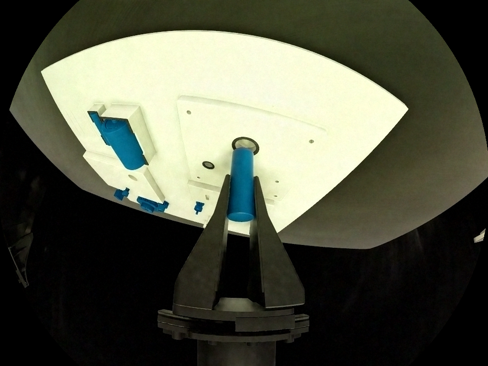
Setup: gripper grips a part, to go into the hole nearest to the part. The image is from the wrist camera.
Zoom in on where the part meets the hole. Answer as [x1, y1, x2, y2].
[170, 80, 310, 220]
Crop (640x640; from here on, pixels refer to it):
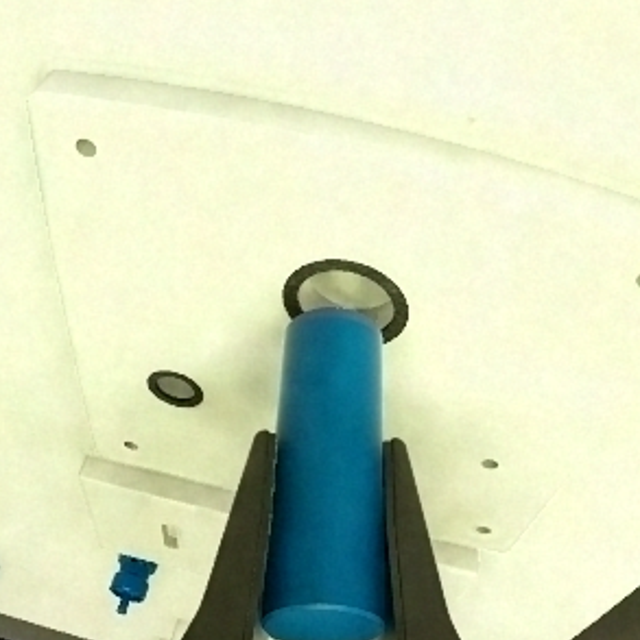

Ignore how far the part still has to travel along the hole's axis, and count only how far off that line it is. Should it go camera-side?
No.

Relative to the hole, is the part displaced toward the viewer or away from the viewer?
Toward the viewer

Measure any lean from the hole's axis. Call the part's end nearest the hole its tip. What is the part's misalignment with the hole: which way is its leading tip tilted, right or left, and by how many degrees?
Left, 10 degrees

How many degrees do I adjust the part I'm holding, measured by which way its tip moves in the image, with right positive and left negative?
10°
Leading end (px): (332, 338)
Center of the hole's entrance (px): (344, 306)
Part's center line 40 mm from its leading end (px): (325, 566)
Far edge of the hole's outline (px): (336, 337)
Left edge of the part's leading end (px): (283, 332)
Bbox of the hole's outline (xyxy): [297, 270, 394, 339]
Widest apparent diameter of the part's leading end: 99 px
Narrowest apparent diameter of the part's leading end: 65 px
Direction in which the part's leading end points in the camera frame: [0.02, -0.85, 0.52]
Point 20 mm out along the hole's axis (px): (321, 396)
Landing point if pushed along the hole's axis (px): (345, 292)
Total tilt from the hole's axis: 10°
